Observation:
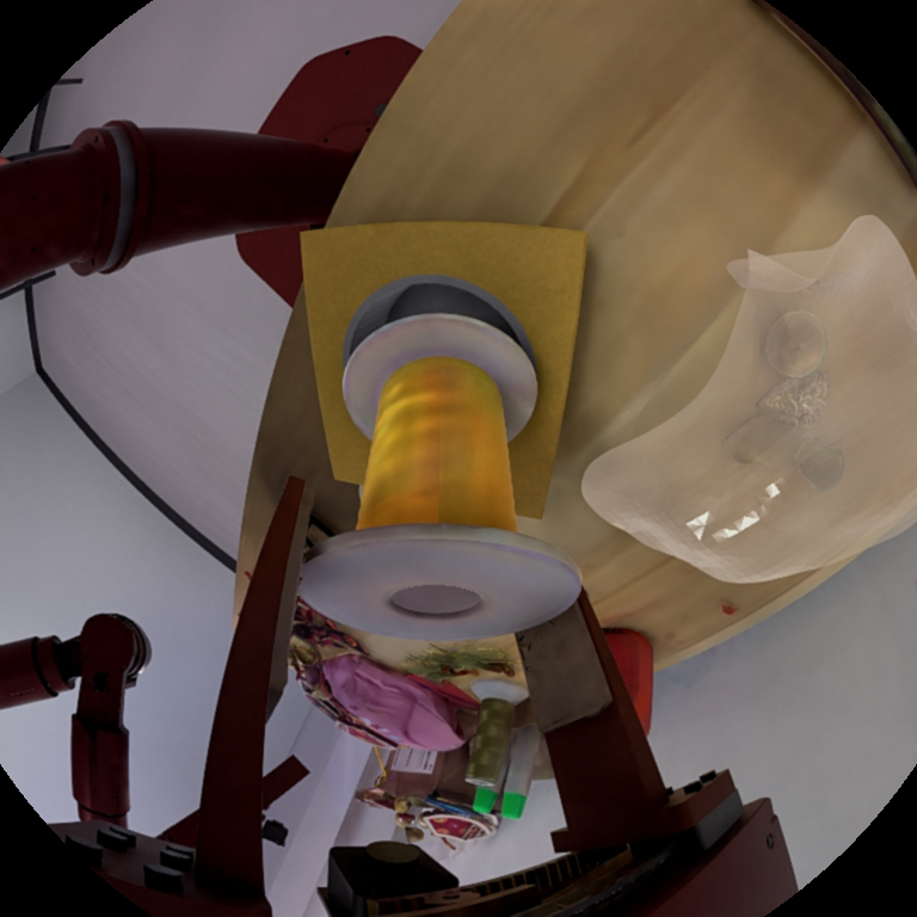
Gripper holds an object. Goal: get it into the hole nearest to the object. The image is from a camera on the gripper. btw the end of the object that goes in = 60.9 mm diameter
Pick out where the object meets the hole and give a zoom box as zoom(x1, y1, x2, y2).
zoom(150, 160, 680, 690)
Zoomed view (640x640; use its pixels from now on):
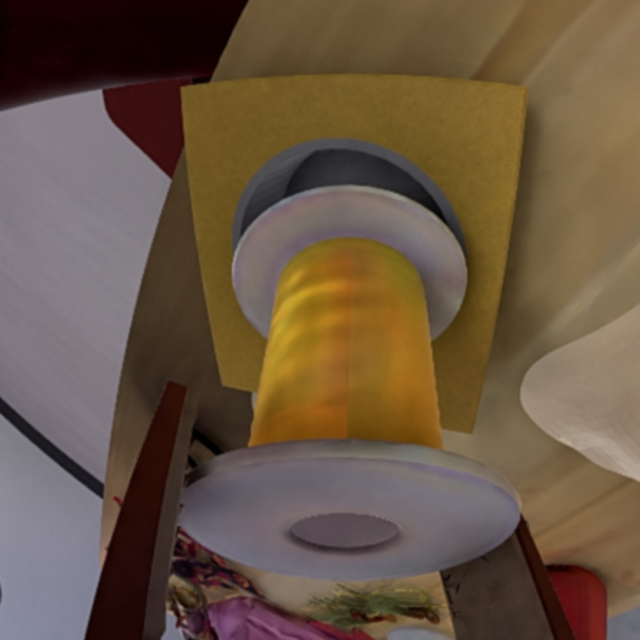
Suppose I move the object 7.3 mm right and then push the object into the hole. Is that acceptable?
No. That move goes the wrong way. Swing the object's rear end 15 degrees left and 15 degrees up in the image, pivoting on its leading end. Shift the object 7.3 mm left. Then slide it straight in.
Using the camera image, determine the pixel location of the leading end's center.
(348, 285)
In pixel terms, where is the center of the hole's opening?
(340, 260)
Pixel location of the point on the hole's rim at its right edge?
(455, 273)
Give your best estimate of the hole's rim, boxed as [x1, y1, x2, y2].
[240, 148, 456, 354]
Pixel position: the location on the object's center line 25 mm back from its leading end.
(345, 359)
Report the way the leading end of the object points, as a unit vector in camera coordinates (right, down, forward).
[-0.01, -0.76, 0.65]
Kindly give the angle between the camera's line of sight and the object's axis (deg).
41
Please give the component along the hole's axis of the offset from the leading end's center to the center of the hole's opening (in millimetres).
15.4
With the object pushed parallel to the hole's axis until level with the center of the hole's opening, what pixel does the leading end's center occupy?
(364, 263)
